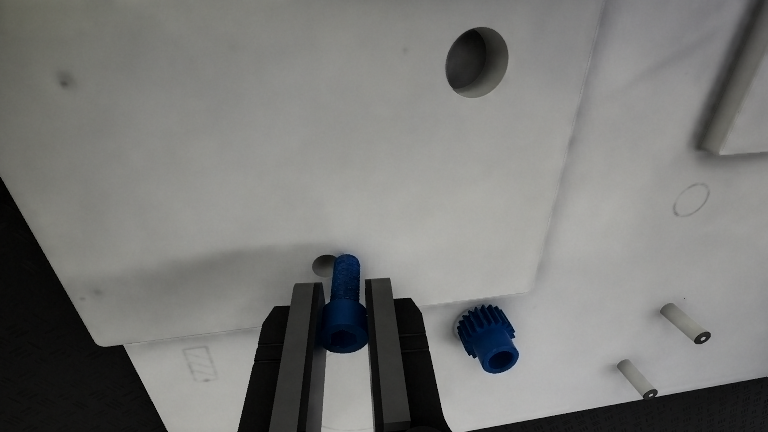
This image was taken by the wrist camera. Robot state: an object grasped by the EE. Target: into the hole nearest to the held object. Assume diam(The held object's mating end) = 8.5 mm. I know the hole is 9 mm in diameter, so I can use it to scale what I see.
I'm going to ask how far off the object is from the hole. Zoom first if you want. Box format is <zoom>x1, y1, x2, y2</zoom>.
<zoom>270, 210, 430, 370</zoom>
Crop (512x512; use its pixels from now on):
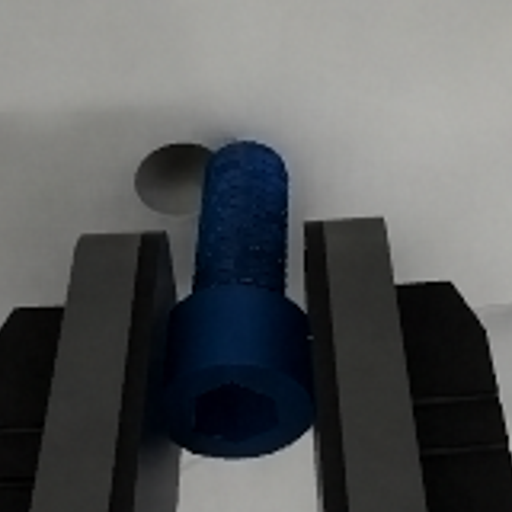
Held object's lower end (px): (246, 172)
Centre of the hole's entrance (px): (181, 181)
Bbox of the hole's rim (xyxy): [135, 144, 226, 217]
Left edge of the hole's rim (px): (135, 186)
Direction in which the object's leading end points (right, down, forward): [-0.05, -0.59, 0.80]
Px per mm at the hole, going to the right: 10.1
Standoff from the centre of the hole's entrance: 1.4 mm
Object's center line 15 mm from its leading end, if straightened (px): (260, 273)
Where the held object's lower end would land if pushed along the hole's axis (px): (245, 163)

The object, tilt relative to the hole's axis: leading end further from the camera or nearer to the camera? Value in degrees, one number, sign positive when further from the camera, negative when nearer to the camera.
-7

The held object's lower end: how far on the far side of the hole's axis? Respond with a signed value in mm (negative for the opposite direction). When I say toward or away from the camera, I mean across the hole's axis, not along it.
-1.3

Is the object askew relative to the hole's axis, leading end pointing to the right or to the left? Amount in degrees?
Right, 7 degrees

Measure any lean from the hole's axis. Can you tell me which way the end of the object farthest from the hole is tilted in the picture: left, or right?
Left
